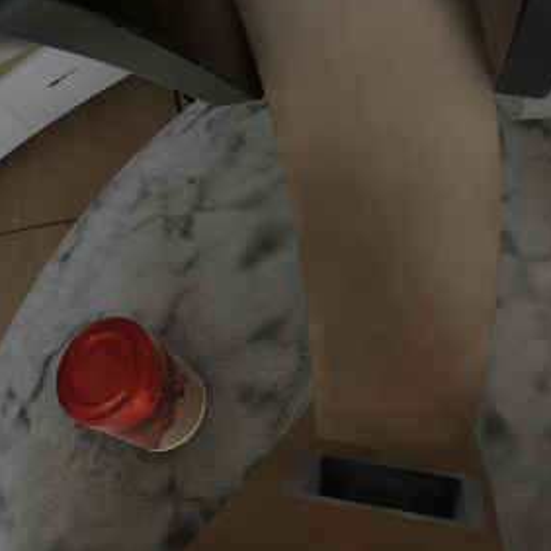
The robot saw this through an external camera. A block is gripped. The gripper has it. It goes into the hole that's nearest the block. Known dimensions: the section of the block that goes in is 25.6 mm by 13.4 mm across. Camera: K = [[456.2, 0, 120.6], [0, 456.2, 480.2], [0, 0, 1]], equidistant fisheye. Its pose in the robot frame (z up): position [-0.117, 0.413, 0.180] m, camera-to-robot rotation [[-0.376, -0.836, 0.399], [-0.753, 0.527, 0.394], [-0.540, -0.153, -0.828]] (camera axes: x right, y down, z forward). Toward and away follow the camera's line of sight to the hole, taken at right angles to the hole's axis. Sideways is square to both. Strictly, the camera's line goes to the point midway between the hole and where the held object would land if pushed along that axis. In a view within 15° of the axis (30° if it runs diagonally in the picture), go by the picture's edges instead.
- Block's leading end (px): [395, 425]
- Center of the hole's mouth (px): [388, 485]
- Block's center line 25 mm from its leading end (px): [400, 285]
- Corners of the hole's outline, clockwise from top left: [321, 455], [461, 479], [466, 523], [301, 492]
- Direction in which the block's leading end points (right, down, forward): [0.32, 0.68, 0.66]

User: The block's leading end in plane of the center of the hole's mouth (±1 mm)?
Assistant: No
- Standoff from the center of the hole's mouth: 10.0 mm
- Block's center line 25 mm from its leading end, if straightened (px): [401, 272]
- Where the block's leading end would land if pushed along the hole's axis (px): [388, 478]

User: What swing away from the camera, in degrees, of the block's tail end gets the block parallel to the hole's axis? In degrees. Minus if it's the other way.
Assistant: 21

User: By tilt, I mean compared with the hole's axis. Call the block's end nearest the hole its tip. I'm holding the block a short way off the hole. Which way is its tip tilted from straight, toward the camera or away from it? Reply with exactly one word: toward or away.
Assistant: away

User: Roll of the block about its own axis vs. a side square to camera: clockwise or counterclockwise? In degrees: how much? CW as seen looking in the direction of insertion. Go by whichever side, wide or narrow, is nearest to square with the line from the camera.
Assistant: 3° clockwise

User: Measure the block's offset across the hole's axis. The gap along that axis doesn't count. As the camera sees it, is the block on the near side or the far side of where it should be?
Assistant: the far side

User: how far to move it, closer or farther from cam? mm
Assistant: closer, 2.7 mm

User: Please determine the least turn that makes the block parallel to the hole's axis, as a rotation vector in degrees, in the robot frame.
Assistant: [14, 16, 0]

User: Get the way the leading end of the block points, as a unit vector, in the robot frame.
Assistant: [-0.42, 0.38, -0.82]
